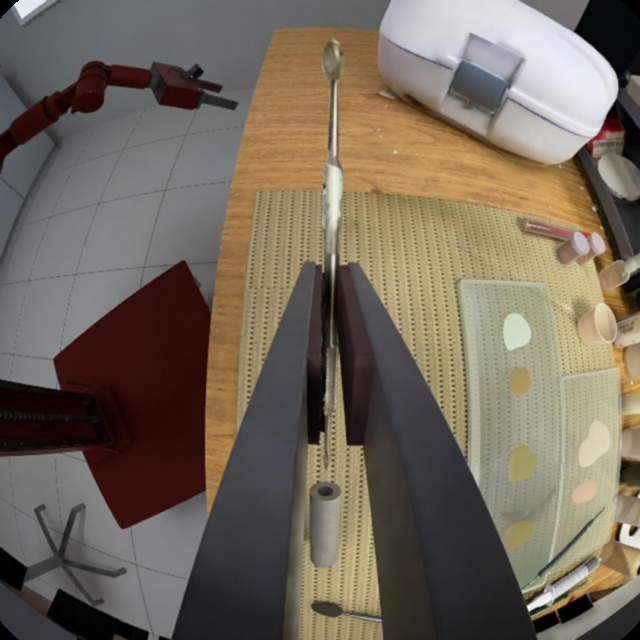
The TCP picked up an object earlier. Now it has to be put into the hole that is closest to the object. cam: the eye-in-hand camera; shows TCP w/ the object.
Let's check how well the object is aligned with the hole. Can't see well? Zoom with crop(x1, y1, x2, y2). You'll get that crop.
crop(280, 410, 400, 530)
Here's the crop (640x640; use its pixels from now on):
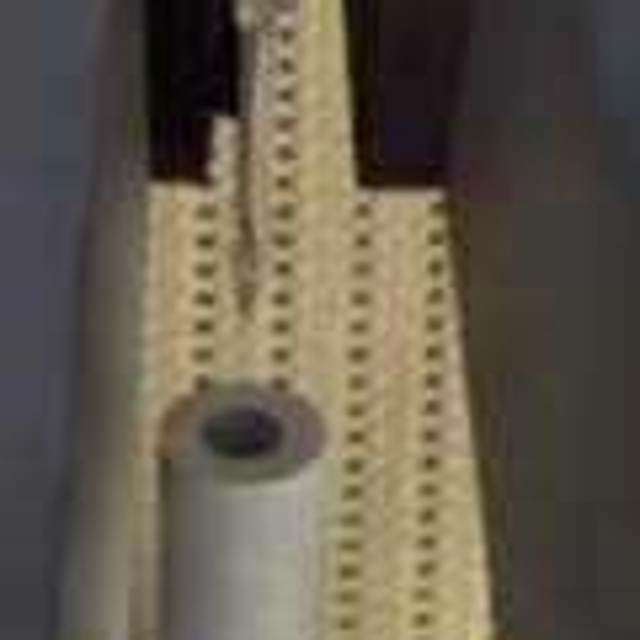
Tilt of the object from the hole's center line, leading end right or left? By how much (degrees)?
0°
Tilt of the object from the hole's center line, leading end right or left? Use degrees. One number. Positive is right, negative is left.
0
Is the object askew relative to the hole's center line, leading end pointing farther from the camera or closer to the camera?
Farther
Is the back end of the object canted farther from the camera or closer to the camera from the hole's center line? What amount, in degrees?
12° closer
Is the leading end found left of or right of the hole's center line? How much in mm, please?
0.0 mm
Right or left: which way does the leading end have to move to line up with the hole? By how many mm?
0.0 mm
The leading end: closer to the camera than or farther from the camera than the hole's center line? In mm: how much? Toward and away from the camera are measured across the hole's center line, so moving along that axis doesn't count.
8.2 mm closer
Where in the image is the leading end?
[245, 324]
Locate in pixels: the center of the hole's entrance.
[242, 432]
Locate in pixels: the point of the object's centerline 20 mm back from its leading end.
[250, 165]
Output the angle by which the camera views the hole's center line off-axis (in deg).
48
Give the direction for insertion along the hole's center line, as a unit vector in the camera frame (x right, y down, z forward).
[-0.01, 0.99, 0.17]
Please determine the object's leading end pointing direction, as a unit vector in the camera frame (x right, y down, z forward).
[-0.01, 0.93, 0.37]
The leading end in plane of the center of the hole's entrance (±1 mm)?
No
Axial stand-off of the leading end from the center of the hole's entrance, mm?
20.3 mm
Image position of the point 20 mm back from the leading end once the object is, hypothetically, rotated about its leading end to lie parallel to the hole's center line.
[250, 133]
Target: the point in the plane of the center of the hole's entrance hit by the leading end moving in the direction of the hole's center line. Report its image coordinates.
[240, 488]
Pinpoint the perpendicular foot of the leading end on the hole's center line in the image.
[246, 270]
